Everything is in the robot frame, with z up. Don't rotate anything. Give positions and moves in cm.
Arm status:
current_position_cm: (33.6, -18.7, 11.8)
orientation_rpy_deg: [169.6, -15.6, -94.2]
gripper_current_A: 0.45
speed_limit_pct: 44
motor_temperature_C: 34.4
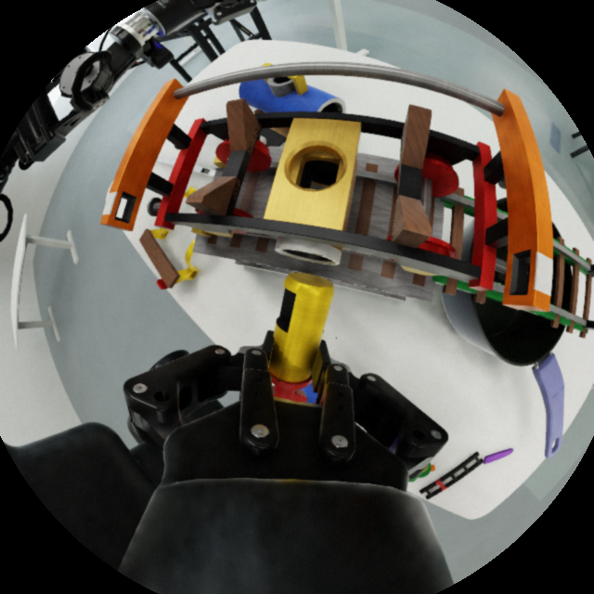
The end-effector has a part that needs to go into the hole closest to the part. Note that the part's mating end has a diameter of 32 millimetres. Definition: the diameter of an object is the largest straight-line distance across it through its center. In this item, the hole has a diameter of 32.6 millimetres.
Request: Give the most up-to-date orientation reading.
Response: [169.6, -15.6, -94.2]
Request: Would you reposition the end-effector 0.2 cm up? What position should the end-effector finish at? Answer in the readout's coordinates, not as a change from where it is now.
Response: (33.6, -18.7, 12.0)
